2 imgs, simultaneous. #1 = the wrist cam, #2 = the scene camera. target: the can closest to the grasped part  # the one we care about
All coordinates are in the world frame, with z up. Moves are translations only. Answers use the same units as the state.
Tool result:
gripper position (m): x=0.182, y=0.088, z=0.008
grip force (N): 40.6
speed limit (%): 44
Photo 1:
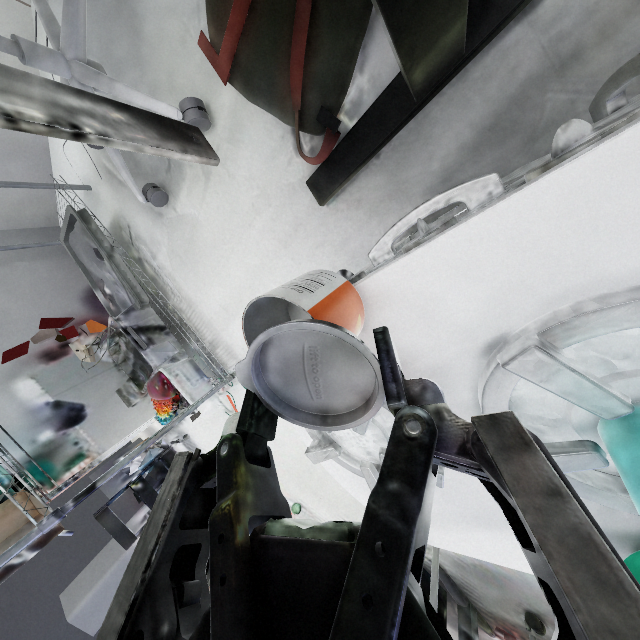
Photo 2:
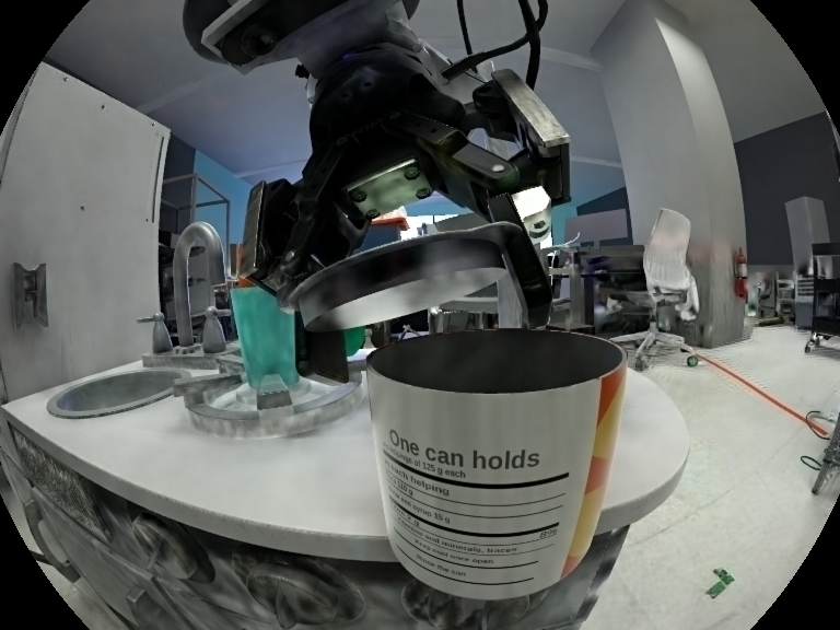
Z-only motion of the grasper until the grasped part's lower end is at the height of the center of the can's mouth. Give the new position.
x=0.182, y=0.088, z=-0.004
